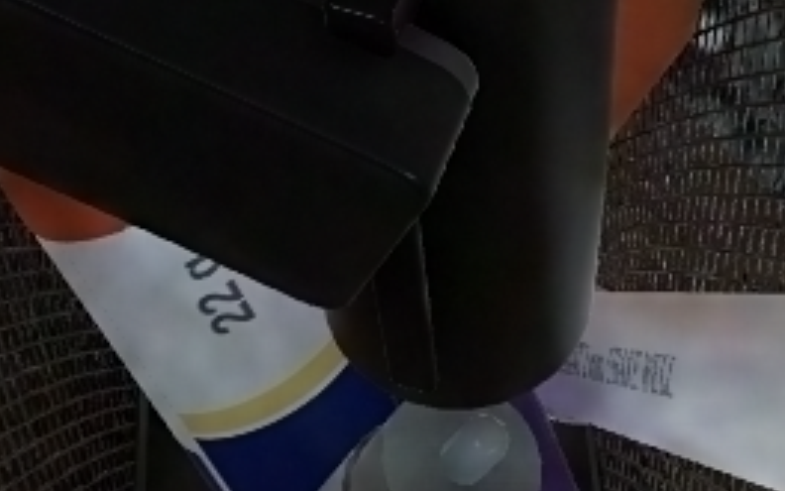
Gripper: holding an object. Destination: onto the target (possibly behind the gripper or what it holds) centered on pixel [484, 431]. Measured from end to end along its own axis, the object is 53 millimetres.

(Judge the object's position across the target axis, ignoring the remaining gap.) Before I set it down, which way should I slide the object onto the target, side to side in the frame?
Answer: Right
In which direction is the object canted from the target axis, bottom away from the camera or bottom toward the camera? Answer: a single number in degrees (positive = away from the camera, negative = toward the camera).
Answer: +1
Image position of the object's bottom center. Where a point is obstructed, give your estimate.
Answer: (458, 287)
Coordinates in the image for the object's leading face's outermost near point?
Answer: (456, 412)
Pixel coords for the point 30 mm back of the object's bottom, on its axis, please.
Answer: (457, 13)
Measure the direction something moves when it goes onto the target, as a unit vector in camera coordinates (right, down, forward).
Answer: [-0.05, 0.56, 0.83]
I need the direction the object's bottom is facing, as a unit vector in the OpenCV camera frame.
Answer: [-0.05, 0.54, 0.84]
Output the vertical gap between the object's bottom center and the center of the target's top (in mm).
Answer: 22.2 mm
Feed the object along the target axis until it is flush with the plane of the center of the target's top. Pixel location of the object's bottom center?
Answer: (459, 425)
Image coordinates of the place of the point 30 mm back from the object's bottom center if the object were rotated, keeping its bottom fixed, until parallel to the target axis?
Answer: (458, 2)
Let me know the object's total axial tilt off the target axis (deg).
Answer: 1 deg
